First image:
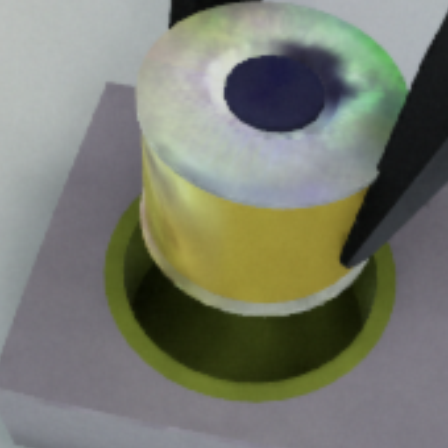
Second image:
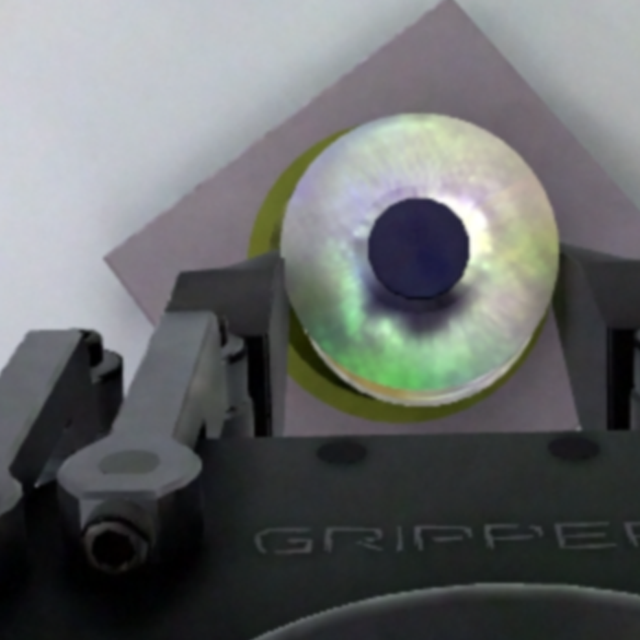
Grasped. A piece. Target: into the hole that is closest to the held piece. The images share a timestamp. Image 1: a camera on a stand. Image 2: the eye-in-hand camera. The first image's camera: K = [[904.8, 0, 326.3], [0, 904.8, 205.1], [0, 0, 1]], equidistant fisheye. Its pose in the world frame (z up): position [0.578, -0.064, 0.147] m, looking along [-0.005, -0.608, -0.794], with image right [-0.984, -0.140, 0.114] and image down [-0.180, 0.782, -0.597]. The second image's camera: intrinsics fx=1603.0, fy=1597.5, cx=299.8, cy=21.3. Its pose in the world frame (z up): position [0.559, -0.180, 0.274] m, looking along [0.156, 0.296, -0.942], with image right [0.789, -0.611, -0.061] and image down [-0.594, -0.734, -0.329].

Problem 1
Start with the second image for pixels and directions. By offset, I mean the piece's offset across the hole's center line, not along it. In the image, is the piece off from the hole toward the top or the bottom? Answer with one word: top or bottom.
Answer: bottom
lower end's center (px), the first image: (258, 214)
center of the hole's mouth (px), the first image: (250, 267)
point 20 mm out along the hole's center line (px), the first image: (257, 193)
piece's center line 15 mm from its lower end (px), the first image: (266, 153)
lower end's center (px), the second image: (418, 280)
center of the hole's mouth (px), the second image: (399, 266)
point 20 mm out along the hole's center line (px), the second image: (398, 241)
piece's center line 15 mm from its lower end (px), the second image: (418, 263)
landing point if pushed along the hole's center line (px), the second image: (418, 289)
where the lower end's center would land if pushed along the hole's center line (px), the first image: (256, 245)

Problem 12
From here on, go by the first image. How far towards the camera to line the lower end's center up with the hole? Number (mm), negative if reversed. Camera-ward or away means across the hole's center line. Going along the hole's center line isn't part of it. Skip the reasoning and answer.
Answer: 4.6

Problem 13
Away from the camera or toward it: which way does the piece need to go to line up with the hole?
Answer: toward

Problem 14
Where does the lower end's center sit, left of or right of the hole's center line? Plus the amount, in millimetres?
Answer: right, 0.5 mm
